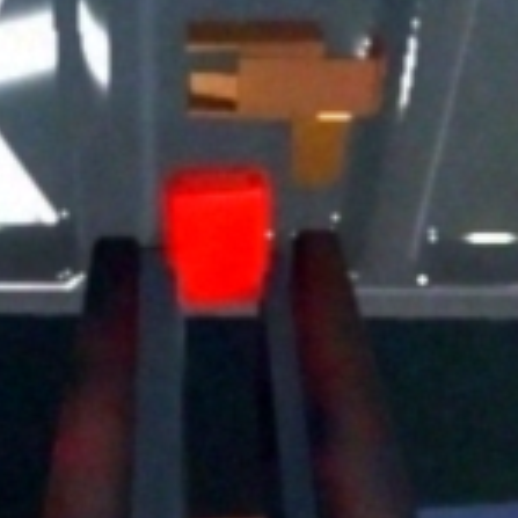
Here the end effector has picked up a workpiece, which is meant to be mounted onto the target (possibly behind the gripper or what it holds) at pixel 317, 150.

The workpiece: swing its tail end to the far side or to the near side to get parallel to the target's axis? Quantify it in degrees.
Far side, 7 degrees
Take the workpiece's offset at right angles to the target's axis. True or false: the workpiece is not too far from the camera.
False
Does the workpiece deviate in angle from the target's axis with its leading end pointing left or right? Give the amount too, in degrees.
Left, 1 degree
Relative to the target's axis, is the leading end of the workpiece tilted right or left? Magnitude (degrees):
Left, 1 degree
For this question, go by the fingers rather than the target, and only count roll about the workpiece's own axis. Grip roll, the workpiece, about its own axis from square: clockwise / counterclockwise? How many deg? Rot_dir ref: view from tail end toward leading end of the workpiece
0 degrees
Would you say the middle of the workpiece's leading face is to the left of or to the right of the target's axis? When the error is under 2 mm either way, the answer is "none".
Left
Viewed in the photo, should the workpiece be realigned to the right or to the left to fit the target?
Right
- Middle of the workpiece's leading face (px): [216, 223]
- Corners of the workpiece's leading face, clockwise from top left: [164, 166], [265, 163], [264, 274], [171, 278]
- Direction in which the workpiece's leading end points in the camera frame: [-0.08, -0.53, 0.84]
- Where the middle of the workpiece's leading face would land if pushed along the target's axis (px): [215, 184]
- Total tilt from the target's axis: 7 degrees
